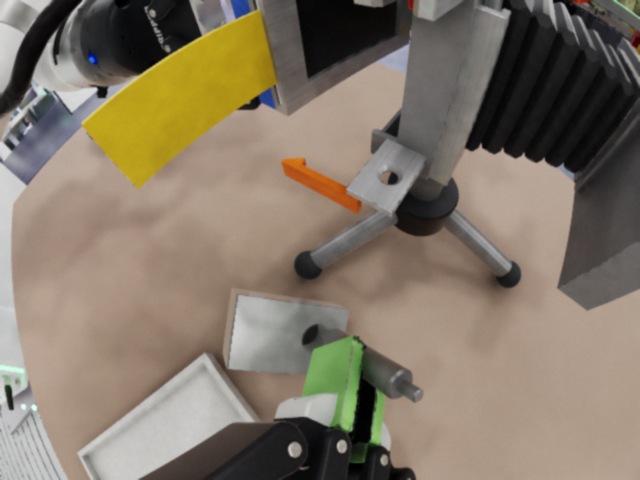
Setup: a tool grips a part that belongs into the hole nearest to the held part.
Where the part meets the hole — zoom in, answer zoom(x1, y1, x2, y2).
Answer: zoom(280, 270, 380, 370)
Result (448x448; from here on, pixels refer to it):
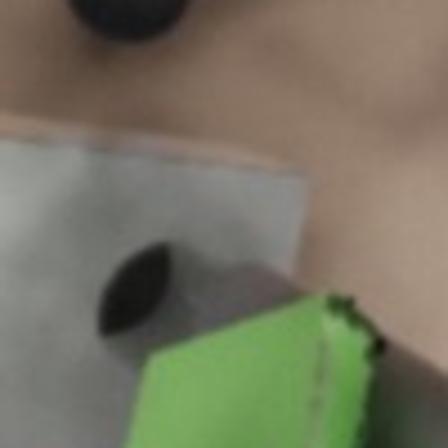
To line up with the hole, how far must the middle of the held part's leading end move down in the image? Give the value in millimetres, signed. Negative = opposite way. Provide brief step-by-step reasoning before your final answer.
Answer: Leading end at (203,283), hole at (169,314)
Gap along the axis ≈ 4.9 mm
Pushed straight in, it lands at (186,273)
Its miss has a component of 38.9 px up in the image
Scale that way ≈ 8.05 px/mm
Offset = 38.9 / 8.05 = 4.8 mm
=> 4.8
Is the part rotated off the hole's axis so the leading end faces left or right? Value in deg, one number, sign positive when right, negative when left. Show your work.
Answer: Leading end at (203,283)
30 mm back along its center line: (342,381)
If it were straight, that would be at (334,358)
The difference has a component of 8.9 px right
At about 9.37 px/mm, that's 8.9 / 9.37 = 0.9 mm
Its tail end leans asin(0.9 / 30) = 2° that way, so its leading end points left
=> -2
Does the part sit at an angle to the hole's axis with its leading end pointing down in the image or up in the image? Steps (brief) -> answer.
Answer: Leading end at (203,283)
30 mm back along its center line: (342,381)
If it were straight, that would be at (334,358)
The difference has a component of 24.8 px down in the image
At about 9.81 px/mm, that's 24.8 / 9.81 = 2.5 mm
Its tail end leans asin(2.5 / 30) = 5° that way, so its leading end points up in the image
=> up
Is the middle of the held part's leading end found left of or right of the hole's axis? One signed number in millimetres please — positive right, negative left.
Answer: 2.1
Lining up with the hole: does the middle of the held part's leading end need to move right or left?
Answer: left
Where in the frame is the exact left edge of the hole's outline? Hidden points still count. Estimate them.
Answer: (97,322)
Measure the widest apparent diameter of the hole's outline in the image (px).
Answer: 151 px
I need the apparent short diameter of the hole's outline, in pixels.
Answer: 133 px
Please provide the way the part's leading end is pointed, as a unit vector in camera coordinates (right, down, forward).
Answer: [-0.42, -0.04, 0.91]
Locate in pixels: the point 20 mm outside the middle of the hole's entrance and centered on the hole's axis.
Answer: (244,364)
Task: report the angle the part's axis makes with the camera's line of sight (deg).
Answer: 33°
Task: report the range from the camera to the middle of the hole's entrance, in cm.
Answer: 15.4 cm
